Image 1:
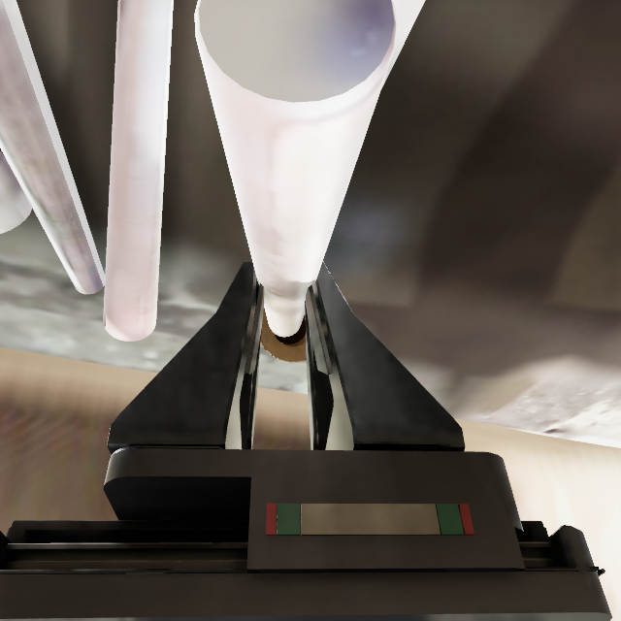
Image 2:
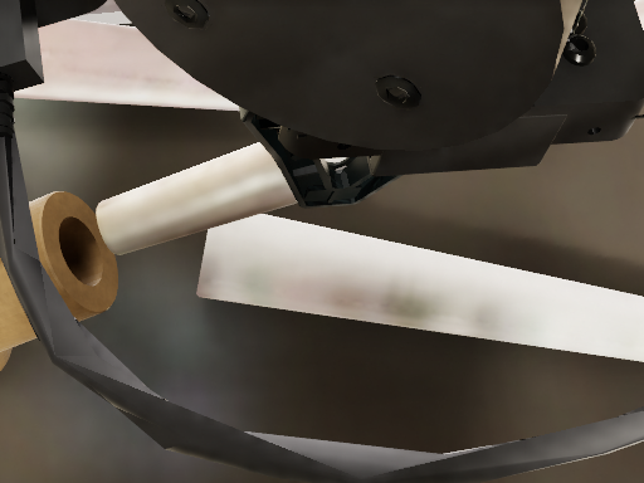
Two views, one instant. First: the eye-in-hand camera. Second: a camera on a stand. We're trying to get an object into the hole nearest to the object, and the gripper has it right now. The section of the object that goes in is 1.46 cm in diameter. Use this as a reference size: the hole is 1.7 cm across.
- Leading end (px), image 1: (284, 321)
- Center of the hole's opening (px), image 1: (293, 325)
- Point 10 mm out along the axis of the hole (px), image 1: (295, 325)
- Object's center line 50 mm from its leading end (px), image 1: (286, 286)
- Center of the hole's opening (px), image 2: (81, 251)
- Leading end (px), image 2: (107, 229)
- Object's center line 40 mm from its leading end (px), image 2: (267, 175)
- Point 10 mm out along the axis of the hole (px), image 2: (116, 236)
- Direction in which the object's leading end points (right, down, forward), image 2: [-0.94, 0.31, 0.17]
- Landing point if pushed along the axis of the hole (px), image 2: (84, 238)
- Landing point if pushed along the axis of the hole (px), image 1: (283, 321)
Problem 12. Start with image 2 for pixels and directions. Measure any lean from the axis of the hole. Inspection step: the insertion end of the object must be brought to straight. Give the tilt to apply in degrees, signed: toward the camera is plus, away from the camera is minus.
-12°
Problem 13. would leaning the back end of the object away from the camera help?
no
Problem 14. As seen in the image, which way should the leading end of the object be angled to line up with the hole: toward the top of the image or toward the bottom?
bottom
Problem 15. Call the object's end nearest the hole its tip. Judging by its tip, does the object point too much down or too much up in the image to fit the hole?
up
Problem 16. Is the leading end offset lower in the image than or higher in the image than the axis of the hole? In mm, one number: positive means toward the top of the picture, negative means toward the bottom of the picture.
2.4
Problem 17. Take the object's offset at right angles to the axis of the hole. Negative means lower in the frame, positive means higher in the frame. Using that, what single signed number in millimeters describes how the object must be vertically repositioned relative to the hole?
-2.4 mm
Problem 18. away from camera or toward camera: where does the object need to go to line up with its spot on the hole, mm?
toward camera, 3.5 mm
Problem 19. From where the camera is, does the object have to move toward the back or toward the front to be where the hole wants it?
front
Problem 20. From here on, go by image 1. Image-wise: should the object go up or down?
Down
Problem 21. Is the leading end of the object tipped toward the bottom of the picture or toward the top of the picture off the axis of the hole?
Down
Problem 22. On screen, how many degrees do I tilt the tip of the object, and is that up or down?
12°, up
